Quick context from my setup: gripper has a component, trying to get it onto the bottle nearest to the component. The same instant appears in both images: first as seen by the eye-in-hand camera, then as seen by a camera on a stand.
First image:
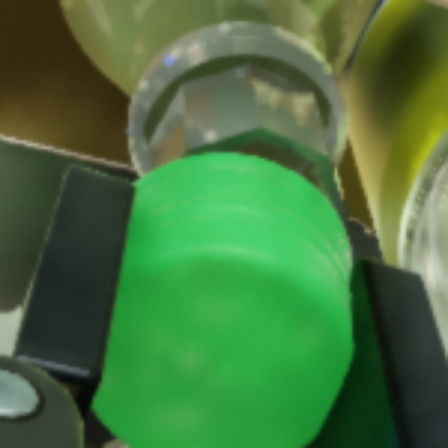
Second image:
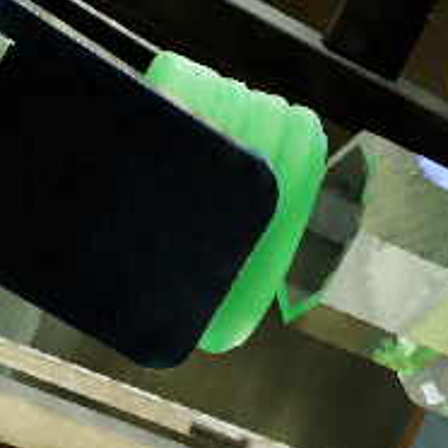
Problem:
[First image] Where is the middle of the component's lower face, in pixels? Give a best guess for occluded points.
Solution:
(224, 253)

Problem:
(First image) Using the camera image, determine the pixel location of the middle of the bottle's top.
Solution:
(250, 214)

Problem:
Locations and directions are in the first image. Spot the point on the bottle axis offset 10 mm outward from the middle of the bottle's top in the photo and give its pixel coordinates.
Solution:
(258, 270)

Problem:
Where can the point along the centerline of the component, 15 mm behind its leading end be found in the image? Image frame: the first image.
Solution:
(216, 347)

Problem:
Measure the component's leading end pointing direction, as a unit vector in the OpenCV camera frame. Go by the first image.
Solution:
[-0.02, -0.37, 0.93]

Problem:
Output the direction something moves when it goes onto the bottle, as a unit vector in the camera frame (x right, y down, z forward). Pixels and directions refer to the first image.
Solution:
[-0.13, -0.37, 0.92]

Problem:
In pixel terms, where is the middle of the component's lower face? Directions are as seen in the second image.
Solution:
(278, 239)

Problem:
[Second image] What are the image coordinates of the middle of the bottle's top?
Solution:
(324, 226)

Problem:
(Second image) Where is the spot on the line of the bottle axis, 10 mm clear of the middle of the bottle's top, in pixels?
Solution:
(234, 186)

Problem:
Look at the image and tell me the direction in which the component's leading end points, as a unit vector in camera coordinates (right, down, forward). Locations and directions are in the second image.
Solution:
[0.91, 0.36, 0.20]

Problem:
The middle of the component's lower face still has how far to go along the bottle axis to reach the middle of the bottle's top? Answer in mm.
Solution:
3.2 mm

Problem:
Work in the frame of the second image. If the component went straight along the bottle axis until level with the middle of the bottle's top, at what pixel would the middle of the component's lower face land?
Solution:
(305, 251)

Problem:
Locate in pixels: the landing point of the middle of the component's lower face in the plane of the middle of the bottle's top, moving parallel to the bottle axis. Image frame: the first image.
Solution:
(223, 235)

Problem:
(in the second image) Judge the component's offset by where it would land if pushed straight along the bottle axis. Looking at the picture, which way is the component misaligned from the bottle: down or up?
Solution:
Down

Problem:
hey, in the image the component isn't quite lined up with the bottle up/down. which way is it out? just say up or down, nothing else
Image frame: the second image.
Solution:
down

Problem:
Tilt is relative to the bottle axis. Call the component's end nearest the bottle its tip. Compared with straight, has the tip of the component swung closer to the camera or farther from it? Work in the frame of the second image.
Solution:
closer

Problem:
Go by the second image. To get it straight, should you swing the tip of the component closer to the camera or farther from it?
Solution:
farther

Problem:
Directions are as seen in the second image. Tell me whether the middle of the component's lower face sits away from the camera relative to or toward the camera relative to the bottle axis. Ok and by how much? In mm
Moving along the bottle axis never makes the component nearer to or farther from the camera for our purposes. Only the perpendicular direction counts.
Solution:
away, 2.4 mm

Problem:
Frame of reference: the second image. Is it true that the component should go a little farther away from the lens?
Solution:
No
